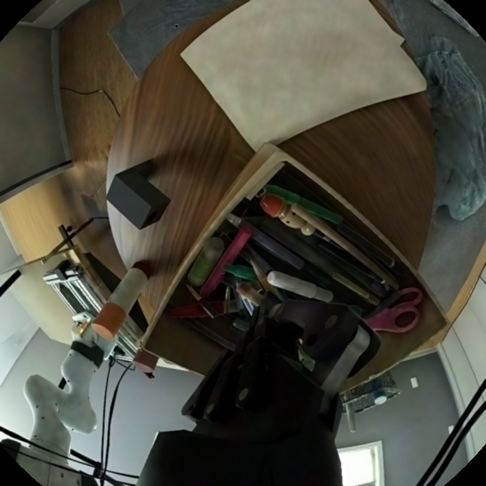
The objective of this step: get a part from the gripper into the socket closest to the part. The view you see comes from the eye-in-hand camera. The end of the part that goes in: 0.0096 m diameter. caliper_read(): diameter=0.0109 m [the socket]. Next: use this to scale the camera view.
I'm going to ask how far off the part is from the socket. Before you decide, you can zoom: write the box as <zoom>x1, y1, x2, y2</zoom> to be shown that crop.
<zoom>120, 160, 320, 360</zoom>
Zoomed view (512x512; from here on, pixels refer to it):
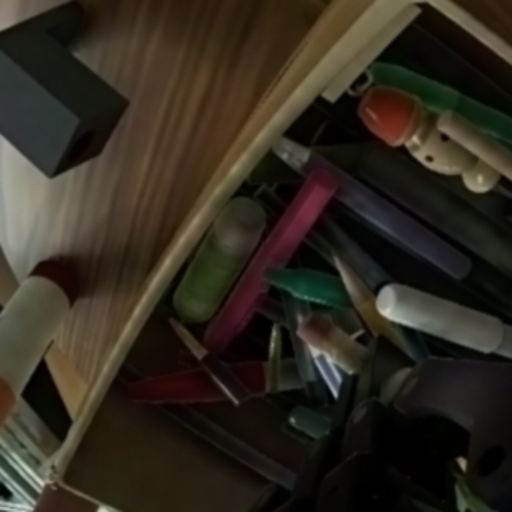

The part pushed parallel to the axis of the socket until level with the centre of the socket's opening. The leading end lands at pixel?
[88, 146]

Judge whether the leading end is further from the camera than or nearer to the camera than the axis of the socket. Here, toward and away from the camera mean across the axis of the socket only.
Further

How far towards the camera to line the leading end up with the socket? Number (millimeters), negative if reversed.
6

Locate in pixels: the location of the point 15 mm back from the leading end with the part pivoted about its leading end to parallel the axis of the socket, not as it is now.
[343, 351]

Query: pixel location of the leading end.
[304, 321]

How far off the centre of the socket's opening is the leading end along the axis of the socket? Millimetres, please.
84 mm

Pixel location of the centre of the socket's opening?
[80, 146]

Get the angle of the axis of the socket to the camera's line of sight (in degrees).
71°

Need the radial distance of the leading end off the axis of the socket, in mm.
6 mm
